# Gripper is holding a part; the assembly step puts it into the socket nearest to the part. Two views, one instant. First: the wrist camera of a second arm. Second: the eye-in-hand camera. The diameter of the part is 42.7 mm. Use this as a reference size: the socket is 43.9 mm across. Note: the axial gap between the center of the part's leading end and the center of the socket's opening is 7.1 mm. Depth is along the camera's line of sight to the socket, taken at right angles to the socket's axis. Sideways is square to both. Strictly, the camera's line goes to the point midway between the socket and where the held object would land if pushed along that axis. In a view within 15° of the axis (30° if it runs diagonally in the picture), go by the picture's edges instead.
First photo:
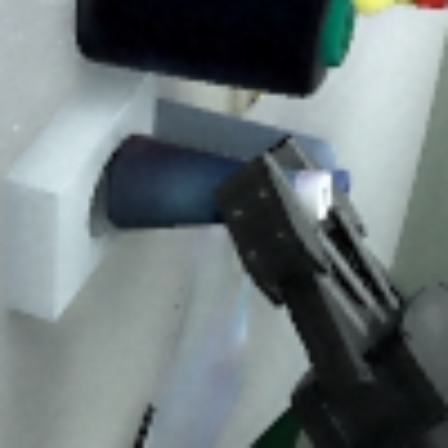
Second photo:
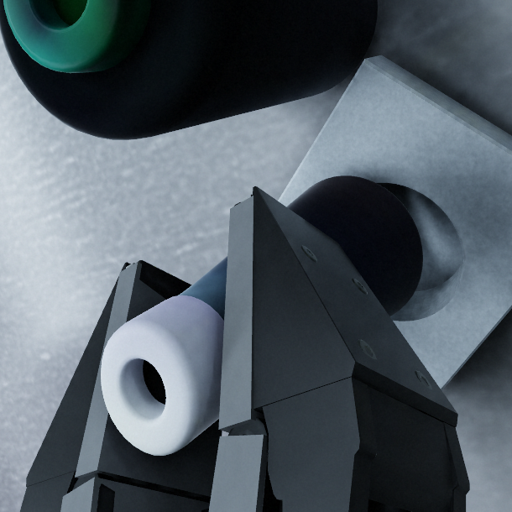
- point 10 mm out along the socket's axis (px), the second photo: (382, 265)
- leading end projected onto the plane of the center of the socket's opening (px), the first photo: (109, 177)

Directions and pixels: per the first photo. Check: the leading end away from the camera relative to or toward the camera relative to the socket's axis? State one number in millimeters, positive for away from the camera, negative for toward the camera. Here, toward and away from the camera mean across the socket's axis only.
-7.9

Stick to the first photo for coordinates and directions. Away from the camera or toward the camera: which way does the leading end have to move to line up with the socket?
away
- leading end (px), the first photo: (123, 181)
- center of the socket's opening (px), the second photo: (388, 252)
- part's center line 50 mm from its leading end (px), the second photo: (273, 300)
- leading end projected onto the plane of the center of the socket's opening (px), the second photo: (359, 236)
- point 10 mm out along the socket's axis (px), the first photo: (131, 197)
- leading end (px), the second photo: (353, 245)
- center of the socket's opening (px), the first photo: (110, 191)

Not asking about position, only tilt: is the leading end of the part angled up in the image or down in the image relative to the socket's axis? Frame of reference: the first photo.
down

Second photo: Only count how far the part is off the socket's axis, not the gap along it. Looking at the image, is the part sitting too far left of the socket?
Yes

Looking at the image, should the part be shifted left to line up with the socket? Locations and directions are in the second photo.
No

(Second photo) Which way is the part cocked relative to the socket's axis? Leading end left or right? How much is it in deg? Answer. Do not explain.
right, 8°

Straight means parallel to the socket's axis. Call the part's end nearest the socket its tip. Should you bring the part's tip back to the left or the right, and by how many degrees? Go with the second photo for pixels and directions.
The left, 8°
